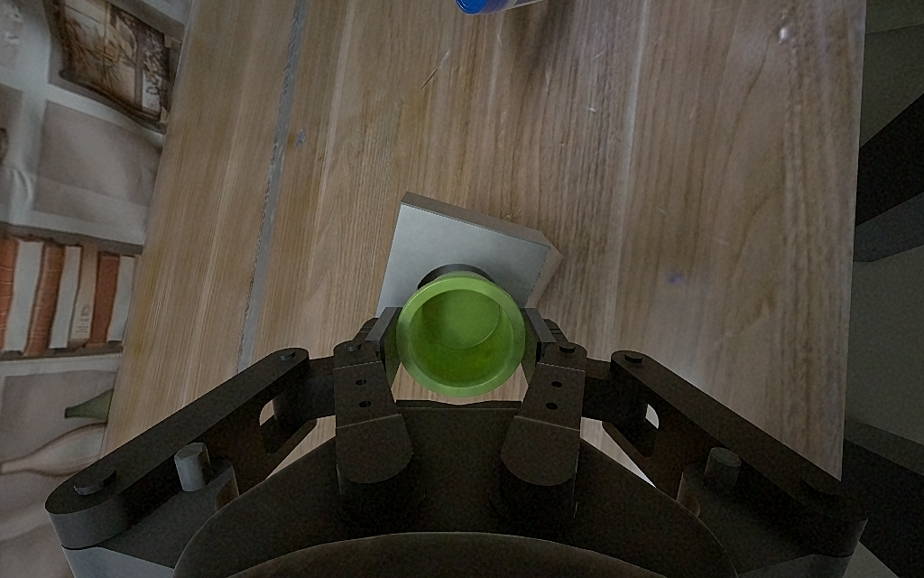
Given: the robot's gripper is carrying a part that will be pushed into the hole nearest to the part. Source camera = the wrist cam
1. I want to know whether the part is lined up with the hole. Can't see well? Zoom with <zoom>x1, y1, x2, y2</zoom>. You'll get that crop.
<zoom>350, 240, 550, 440</zoom>
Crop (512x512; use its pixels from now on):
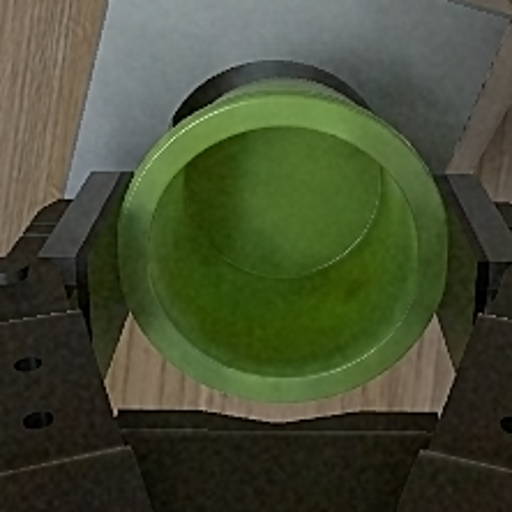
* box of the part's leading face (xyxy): [177, 76, 389, 277]

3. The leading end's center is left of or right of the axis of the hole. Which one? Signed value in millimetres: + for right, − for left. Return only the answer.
2
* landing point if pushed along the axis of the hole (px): [283, 164]
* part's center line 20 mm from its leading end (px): [283, 220]
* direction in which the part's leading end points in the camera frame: [0.00, -0.28, 0.96]
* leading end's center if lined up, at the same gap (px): [274, 180]
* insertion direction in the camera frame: [-0.02, -0.44, 0.90]
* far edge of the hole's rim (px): [276, 258]

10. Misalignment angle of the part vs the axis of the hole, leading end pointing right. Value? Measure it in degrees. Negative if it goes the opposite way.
1

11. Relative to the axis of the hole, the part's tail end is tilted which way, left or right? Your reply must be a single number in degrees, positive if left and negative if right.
1
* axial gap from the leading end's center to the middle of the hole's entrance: 6 mm

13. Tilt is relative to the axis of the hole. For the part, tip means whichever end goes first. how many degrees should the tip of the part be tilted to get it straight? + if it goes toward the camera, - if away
+10°

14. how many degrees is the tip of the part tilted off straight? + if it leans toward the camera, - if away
-10°
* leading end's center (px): [283, 180]
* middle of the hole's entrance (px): [274, 164]
